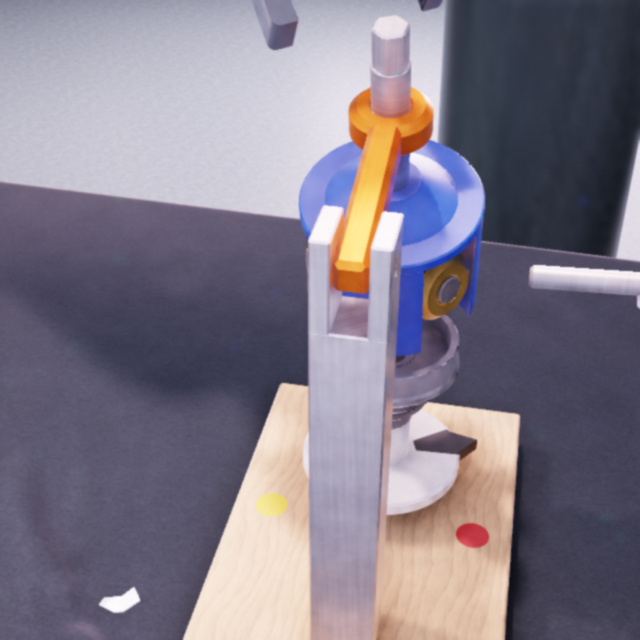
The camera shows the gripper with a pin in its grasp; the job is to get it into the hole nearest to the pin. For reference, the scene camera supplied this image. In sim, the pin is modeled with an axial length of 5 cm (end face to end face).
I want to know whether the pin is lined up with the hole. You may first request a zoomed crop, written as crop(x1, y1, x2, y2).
crop(280, 90, 640, 450)
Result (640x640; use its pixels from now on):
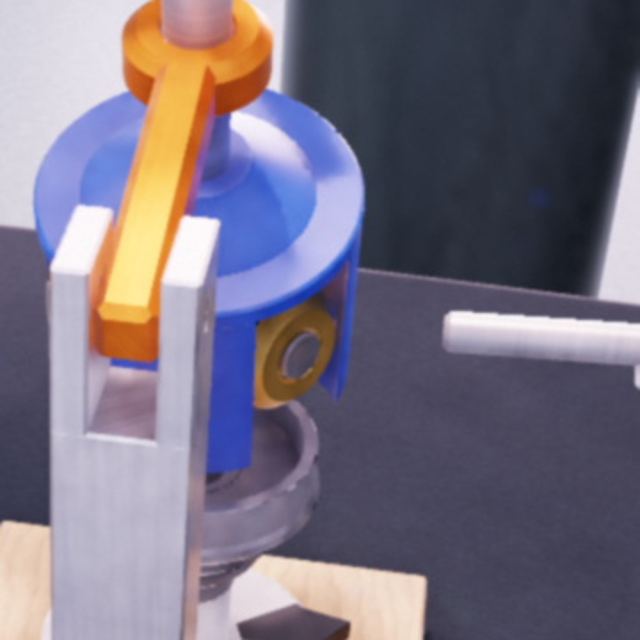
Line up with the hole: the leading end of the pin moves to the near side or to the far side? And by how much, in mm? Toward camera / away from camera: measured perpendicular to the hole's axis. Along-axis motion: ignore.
Can't tell exactly from this view: probably between 3.0 mm to the near side and 8.0 mm to the far side. I'd look again from closer, or from another side.
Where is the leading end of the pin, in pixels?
(443, 331)
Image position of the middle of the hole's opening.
(207, 308)
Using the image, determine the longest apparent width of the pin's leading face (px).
41
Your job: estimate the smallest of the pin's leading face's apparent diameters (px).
0
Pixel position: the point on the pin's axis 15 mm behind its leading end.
(547, 338)
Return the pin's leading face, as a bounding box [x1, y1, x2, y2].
[441, 310, 445, 351]
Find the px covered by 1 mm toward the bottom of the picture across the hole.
6.6
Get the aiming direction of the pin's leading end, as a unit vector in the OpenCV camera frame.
[-0.98, -0.08, 0.20]
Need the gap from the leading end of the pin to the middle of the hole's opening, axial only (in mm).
35.1
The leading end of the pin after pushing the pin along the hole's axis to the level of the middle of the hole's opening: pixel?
(208, 303)
